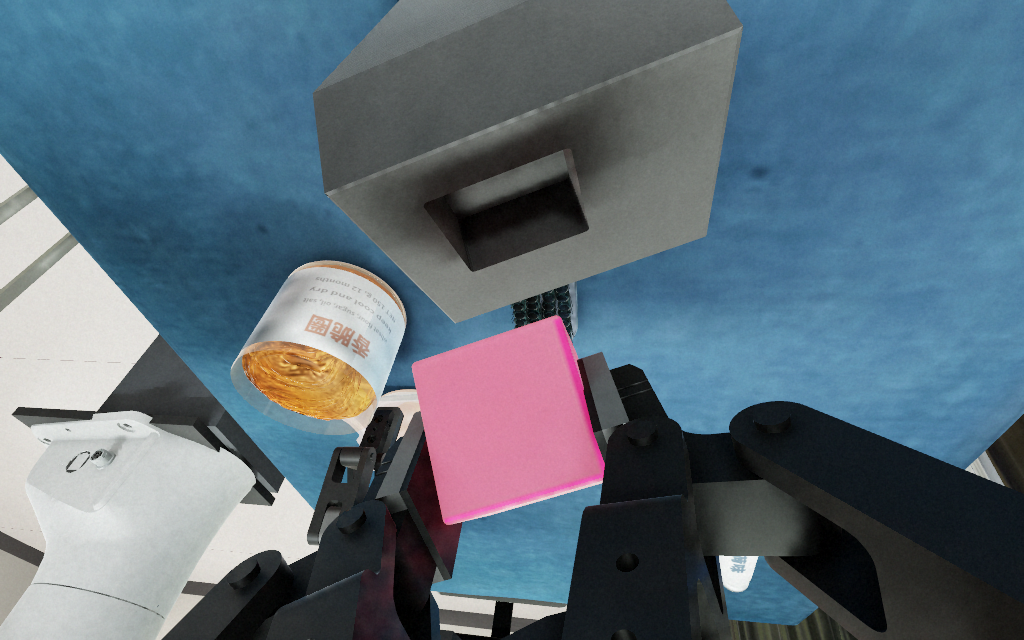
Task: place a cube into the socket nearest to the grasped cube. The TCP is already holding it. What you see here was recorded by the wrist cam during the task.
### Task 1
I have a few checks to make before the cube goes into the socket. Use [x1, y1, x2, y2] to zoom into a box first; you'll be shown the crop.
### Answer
[300, 60, 810, 570]
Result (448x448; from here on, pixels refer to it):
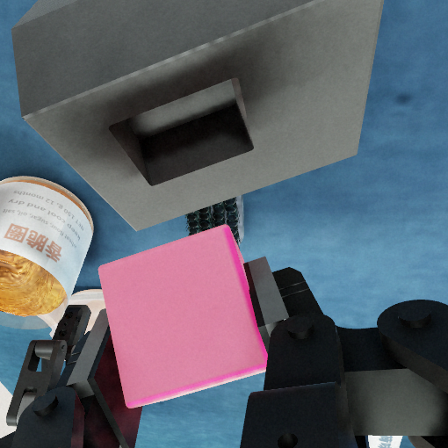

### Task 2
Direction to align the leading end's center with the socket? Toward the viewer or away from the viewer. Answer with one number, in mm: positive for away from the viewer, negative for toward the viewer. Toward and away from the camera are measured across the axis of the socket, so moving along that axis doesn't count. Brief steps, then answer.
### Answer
Leading end at (177, 260), socket at (188, 139)
Gap along the axis ≈ 39.1 mm
Pushed straight in, it lands at (149, 151)
Its miss has a component of 1.0 px away from the viewer
Scale that way ≈ 1.79 px/mm
Offset = 1.0 / 1.79 = 0.6 mm
Final answer: -0.6

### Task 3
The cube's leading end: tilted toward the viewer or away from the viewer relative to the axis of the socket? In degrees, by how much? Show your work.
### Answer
Leading end at (177, 260)
30 mm back along its center line: (205, 363)
If it were straight, that would be at (203, 363)
The difference has a component of 1.3 px away from the viewer
At about 0.56 px/mm, that's 1.3 / 0.56 = 2.3 mm
Its rear end leans asin(2.3 / 30) = 4° that way, so its leading end points toward the viewer
Final answer: 4° toward

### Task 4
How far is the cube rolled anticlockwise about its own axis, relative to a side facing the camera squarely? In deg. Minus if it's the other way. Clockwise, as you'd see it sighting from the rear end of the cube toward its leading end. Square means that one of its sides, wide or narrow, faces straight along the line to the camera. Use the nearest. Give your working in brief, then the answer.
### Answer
Across its leading end, its midline runs from (120, 278) to (236, 240)
Square to the camera, that would run from (117, 276) to (236, 243)
So it's rolled about 10° anticlockwise
Final answer: 10
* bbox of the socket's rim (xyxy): [106, 76, 254, 186]
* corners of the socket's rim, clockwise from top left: (106, 126), (237, 76), (254, 149), (151, 186)
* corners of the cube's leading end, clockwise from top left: (95, 265), (227, 221), (242, 255), (139, 288)
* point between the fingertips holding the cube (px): (193, 321)
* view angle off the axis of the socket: 55°
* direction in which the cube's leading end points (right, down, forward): [-0.26, -0.90, 0.34]
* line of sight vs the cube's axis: 73°
